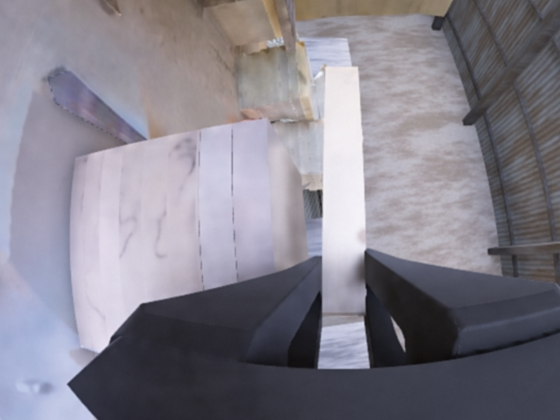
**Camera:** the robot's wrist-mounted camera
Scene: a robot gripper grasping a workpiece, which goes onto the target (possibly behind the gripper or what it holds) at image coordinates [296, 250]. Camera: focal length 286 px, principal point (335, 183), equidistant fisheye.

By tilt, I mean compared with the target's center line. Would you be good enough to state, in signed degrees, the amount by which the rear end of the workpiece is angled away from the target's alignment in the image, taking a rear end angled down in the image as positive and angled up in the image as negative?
+6°
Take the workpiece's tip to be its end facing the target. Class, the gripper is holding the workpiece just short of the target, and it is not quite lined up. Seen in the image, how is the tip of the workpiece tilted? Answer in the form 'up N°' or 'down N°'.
up 6°
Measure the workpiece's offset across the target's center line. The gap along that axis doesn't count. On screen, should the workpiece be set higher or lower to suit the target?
lower
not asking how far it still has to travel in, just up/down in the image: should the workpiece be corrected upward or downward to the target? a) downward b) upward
a
